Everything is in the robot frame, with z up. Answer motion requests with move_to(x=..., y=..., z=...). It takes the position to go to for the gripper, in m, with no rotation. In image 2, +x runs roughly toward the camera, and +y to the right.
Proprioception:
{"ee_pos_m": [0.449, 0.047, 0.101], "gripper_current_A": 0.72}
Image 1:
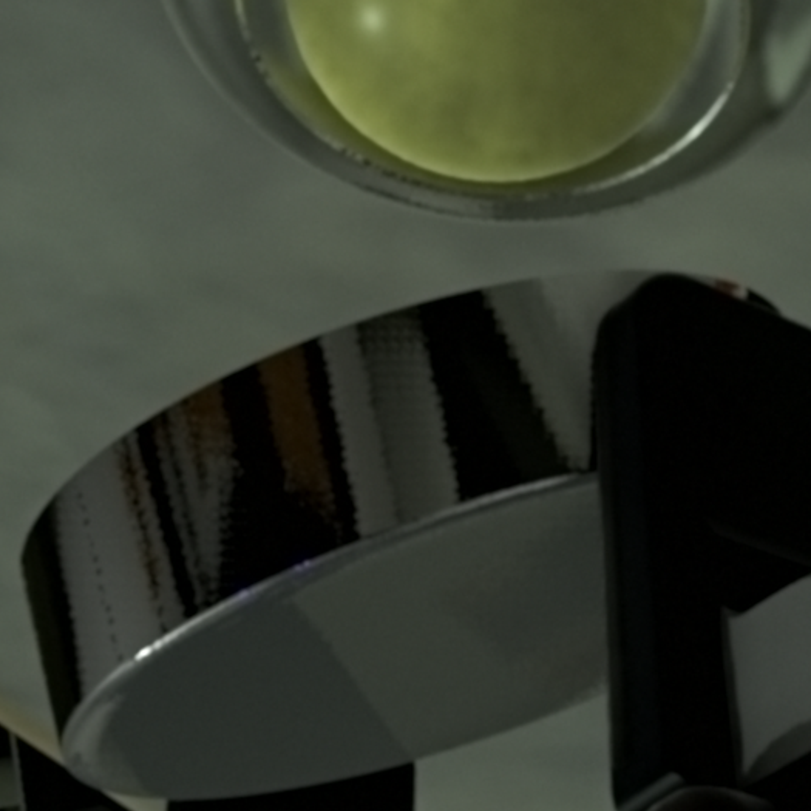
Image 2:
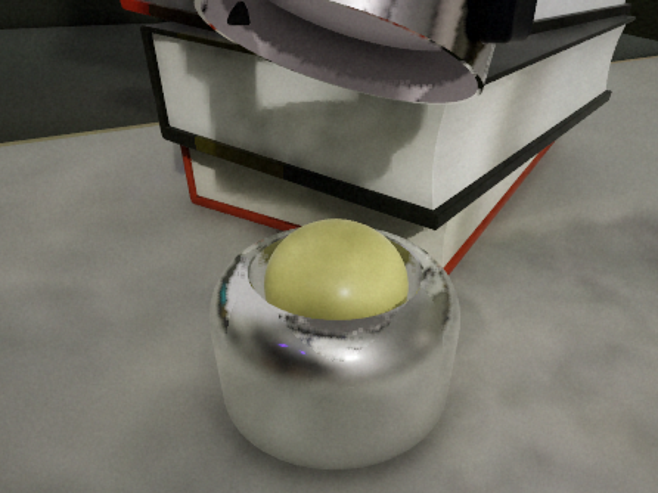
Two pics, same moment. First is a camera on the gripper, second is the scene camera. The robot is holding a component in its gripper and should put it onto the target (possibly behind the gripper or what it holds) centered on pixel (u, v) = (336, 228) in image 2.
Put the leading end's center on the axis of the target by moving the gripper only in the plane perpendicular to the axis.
move_to(x=0.449, y=0.045, z=0.101)
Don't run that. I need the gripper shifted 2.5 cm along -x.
move_to(x=0.424, y=0.047, z=0.101)
